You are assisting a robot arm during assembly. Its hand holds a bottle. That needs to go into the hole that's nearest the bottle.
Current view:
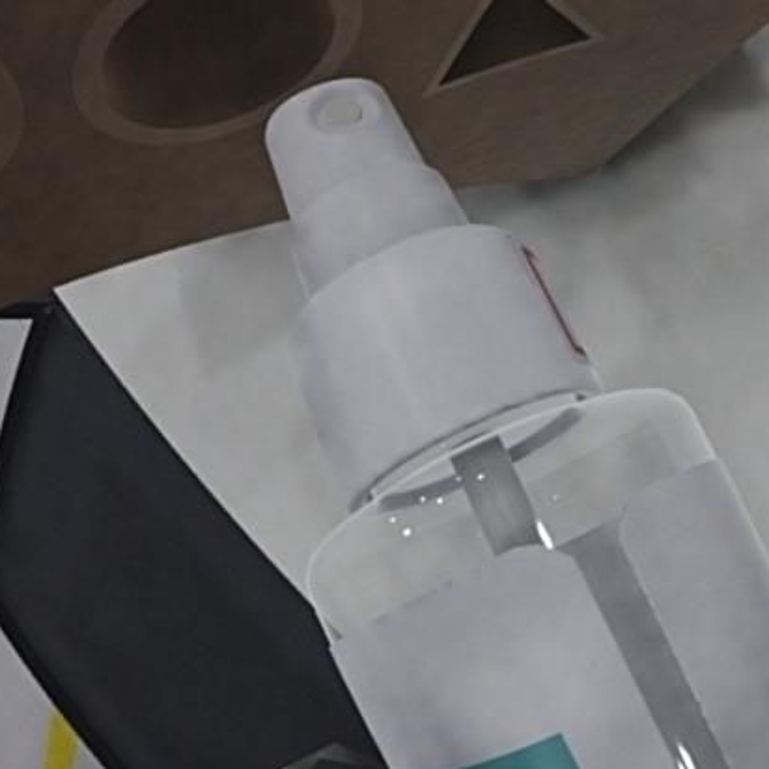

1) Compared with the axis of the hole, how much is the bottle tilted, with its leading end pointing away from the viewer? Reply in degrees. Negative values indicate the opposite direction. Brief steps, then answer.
If it were straight, the bottle would be seen about 56° from end-on
It's seen about 48° from end-on
Its rear end leans 56 - 48 = 8° toward the viewer, so its leading end points away from the viewer
=> 8
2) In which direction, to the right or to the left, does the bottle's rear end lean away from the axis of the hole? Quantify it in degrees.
3° right
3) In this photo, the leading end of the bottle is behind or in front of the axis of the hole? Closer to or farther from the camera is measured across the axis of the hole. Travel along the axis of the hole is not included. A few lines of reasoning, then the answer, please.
Leading end at [325, 117], hole at [219, 54]
Gap along the axis ≈ 18.9 mm
Pushed straight in, it lands at [290, 10]
Its miss has a component of 18.0 px toward the viewer
Scale that way ≈ 4.77 px/mm
Offset = 18.0 / 4.77 = 3.8 mm
=> In front
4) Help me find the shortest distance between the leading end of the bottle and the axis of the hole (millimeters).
10.9
